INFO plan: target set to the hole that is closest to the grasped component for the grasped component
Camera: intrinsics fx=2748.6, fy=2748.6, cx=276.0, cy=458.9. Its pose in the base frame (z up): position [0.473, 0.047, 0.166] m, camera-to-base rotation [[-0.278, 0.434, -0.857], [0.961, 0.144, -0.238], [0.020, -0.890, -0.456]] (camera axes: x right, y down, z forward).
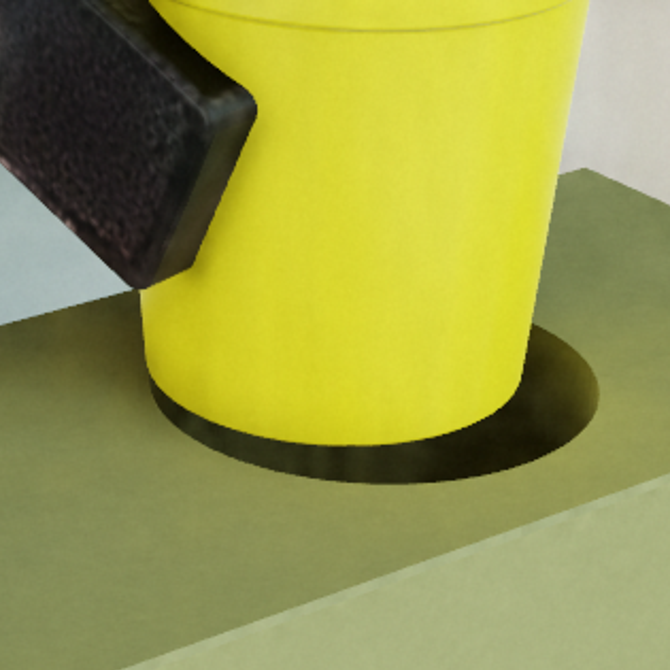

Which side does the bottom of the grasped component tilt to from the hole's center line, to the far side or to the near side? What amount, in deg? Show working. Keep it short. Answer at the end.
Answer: If it were straight, the grasped component would be seen about 65° from end-on
It's seen about 65° from end-on
Its top leans 65 - 65 = 0°
Answer: 0°

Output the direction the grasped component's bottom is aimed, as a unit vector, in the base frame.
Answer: [0.00, -0.01, -1.00]

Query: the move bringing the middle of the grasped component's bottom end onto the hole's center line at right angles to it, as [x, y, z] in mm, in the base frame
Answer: [1.8, 4.6, 0.0]

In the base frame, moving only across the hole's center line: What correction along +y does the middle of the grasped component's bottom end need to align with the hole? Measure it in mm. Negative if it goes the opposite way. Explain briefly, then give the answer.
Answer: Move right ≈ 4.0 mm, along [-0.24, 0.97, 0.00]
Move to the far side ≈ -2.8 mm, along [-0.97, -0.24, 0.00]
y: 4.0 × 0.97 + -2.8 × -0.24 = 4.6 mm
Answer: 4.6

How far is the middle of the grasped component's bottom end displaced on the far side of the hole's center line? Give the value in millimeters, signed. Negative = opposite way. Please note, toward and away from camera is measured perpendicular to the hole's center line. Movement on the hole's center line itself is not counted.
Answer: 2.8

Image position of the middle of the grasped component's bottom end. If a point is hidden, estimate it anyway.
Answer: x=333, y=361

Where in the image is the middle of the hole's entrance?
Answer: x=374, y=380

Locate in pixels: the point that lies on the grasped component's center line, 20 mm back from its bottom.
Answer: x=342, y=170

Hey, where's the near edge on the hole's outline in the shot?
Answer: x=372, y=484

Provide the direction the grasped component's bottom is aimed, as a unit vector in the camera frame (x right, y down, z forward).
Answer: [-0.03, 0.89, 0.46]

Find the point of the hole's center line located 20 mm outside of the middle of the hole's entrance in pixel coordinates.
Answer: x=381, y=187

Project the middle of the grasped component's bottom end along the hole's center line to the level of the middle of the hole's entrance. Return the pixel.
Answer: x=333, y=366

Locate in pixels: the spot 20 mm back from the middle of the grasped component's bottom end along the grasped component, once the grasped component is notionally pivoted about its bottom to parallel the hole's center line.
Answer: x=339, y=169

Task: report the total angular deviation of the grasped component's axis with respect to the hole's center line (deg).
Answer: 1°
